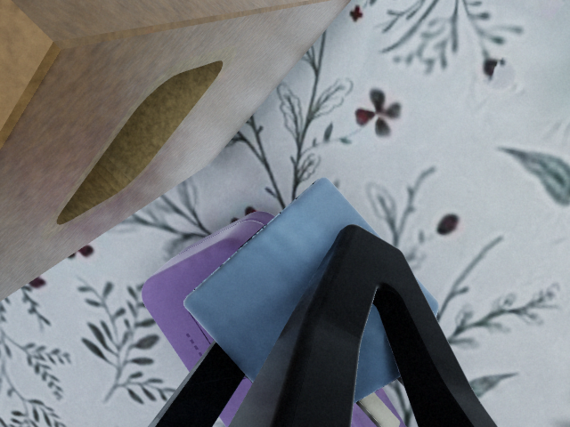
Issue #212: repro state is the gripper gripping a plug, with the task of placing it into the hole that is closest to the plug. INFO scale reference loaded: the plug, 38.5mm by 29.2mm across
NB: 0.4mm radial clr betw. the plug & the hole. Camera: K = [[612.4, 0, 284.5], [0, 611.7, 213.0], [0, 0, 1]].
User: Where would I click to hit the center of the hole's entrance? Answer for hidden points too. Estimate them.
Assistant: [141, 142]
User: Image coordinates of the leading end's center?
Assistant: [251, 236]
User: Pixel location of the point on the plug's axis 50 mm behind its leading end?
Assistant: [402, 405]
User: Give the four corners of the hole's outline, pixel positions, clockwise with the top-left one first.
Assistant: [156, 80], [234, 55], [131, 184], [43, 236]
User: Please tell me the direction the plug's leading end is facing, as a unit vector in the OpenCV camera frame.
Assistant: [-0.67, -0.75, 0.00]
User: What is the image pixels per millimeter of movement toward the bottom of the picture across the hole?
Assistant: 5.3
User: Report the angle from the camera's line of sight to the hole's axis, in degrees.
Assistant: 77 deg
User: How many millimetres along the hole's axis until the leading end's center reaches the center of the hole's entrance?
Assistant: 27.4 mm
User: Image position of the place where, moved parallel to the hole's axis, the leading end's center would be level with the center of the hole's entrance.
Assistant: [162, 149]
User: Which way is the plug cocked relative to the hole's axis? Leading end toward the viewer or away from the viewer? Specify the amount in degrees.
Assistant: Away, 1 deg
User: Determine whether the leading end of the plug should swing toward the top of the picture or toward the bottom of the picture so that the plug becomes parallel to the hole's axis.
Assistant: Down
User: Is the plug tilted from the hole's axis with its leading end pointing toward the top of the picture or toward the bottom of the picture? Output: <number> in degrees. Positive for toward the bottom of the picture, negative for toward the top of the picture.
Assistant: -4
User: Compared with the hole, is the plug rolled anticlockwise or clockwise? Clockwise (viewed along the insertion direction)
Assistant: Anticlockwise
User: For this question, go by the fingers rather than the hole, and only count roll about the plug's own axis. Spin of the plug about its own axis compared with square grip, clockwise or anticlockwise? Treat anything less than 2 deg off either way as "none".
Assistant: Clockwise
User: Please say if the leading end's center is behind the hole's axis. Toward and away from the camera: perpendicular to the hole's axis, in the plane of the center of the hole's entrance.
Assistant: Yes
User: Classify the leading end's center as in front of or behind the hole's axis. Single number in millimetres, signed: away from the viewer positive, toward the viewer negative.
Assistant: 19.2
